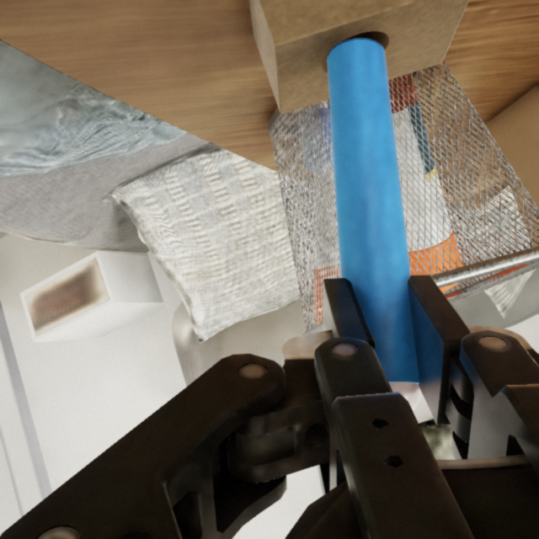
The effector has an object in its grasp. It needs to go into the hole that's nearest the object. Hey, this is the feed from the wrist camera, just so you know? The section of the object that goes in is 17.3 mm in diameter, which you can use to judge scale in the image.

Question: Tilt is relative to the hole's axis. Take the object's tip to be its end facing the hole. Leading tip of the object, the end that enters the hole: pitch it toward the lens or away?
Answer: Toward the lens

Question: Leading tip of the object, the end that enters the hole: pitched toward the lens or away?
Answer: Away

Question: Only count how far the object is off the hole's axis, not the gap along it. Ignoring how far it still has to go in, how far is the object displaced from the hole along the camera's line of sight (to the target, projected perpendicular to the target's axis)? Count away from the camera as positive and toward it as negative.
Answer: -13 mm

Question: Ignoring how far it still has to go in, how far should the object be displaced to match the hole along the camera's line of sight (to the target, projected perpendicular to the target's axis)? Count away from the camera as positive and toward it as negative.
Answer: +13 mm

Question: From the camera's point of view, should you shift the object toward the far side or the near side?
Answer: The far side

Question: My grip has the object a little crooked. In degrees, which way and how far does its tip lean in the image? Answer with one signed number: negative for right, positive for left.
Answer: -13°
